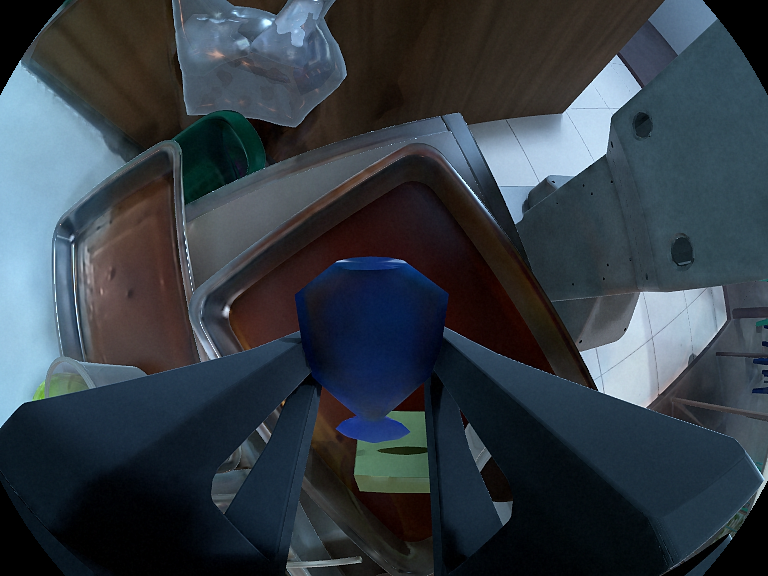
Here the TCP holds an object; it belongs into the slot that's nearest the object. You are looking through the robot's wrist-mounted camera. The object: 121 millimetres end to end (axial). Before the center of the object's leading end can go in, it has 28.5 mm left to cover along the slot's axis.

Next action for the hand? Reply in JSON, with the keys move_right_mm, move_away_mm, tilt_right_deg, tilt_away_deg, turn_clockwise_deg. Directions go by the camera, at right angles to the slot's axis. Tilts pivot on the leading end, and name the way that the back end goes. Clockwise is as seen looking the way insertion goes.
{"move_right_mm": 18.6, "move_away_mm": 5.0, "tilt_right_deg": -2, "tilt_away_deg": 9, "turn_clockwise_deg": 0}

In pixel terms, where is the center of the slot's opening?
(406, 450)

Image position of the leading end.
(373, 440)

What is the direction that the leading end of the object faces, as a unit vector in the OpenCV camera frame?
[-0.03, 0.66, 0.76]

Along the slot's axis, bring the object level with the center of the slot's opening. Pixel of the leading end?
(374, 456)

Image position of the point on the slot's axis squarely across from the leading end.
(410, 433)

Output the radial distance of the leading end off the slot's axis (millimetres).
19.2 mm
